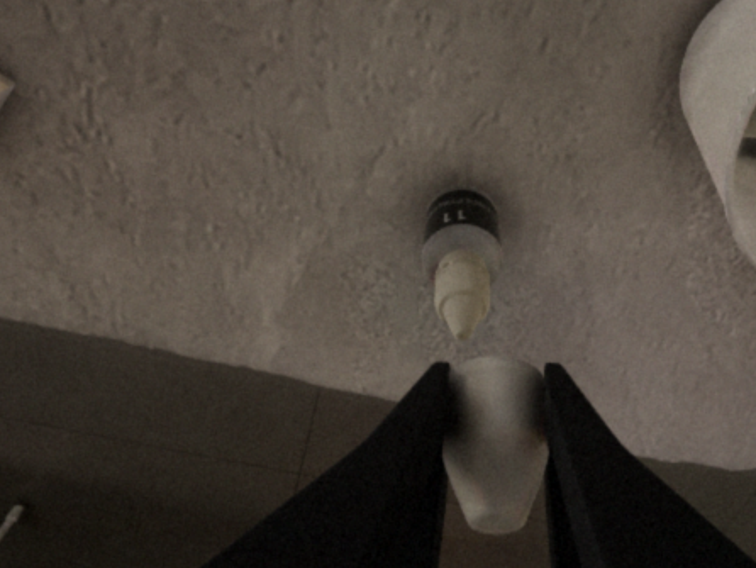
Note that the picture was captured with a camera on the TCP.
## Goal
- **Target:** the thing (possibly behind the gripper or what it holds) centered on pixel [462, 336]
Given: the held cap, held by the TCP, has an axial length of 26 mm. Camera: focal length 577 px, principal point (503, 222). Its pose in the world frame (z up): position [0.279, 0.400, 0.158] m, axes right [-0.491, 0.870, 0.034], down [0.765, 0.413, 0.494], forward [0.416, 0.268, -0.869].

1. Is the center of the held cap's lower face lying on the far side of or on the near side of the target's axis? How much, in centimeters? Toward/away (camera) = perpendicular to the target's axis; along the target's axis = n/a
0.4 cm to the near side
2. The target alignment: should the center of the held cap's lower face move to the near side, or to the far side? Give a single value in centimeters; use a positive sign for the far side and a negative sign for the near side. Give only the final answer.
0.4
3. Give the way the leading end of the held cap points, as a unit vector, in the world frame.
[-0.20, -0.10, -0.98]
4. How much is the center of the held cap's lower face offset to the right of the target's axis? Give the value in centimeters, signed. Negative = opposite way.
0.7
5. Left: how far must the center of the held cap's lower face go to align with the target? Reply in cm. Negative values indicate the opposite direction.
0.7
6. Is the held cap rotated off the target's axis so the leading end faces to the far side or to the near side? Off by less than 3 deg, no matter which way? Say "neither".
Near side
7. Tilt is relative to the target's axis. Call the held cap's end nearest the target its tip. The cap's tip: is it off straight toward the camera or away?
Toward, by 13°.
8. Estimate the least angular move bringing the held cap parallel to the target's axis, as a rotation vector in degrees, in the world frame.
[6, -11, 0]
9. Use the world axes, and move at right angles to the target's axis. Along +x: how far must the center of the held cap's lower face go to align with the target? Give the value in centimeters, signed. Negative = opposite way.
0.7
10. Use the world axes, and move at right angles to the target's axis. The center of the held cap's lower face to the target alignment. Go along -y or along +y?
-y
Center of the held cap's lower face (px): (494, 384)
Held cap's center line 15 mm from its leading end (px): (495, 460)
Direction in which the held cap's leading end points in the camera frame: [-0.03, -0.67, 0.74]
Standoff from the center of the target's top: 1.9 cm
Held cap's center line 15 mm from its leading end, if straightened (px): (496, 449)
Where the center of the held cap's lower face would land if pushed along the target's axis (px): (492, 321)
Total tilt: 13 deg
